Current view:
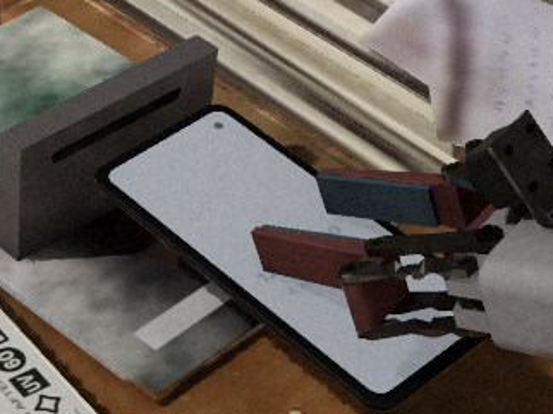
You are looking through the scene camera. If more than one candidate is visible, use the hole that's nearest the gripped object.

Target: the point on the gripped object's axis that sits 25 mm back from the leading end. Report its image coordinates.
(189, 166)

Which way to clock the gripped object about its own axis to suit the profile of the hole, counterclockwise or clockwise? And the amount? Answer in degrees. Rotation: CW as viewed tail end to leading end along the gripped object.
5° clockwise

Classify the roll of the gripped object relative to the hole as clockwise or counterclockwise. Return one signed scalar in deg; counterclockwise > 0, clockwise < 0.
5

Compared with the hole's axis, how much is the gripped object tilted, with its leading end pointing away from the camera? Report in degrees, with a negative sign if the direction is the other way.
1

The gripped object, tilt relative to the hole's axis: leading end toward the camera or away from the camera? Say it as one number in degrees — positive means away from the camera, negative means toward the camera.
1

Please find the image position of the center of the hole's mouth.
(118, 124)

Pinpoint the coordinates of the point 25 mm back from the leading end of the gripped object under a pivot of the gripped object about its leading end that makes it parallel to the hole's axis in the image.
(190, 164)

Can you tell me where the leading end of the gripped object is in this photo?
(153, 138)

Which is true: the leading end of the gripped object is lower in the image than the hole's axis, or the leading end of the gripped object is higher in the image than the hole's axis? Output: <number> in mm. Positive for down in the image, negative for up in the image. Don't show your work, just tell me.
-3.9

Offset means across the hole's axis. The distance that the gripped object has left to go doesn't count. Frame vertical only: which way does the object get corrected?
Toward the bottom

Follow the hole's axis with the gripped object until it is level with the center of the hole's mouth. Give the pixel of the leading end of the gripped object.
(122, 118)

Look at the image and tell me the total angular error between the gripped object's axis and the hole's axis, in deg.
3
